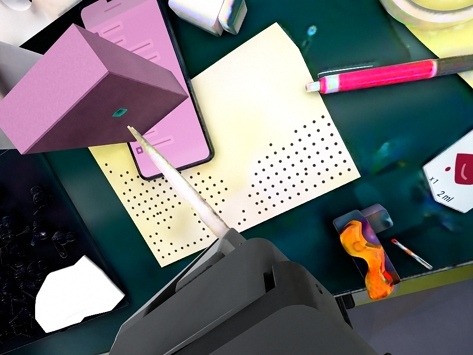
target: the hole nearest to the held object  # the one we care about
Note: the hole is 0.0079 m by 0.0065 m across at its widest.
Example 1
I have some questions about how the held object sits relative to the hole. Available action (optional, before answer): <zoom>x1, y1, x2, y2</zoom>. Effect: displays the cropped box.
<zoom>80, 80, 180, 180</zoom>
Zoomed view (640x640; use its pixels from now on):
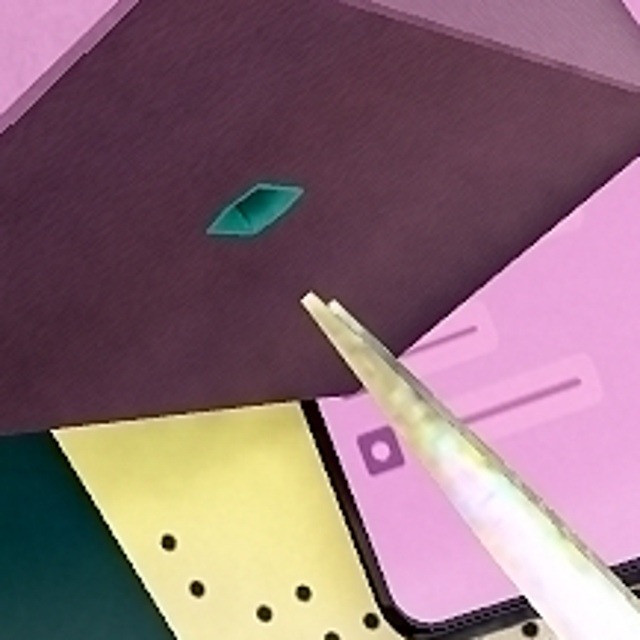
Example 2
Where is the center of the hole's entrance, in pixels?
(256, 210)
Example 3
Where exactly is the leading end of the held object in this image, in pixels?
(318, 299)
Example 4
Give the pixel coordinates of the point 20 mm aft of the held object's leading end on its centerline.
(459, 460)
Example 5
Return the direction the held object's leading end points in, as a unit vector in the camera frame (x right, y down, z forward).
[-0.65, -0.76, -0.06]
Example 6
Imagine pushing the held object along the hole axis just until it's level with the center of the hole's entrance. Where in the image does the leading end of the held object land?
(238, 191)
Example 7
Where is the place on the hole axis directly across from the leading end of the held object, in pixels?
(333, 314)
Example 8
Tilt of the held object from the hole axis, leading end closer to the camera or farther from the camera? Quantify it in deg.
2° farther
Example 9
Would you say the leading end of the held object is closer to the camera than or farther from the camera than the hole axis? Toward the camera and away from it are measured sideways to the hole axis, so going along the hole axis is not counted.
Closer
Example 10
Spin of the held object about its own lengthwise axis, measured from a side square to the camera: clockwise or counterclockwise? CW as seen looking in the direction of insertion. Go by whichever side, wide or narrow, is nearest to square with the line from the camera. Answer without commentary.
Counterclockwise
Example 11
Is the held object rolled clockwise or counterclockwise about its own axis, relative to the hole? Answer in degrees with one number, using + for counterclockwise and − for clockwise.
-12
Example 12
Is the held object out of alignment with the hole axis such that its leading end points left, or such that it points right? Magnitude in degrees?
5° left
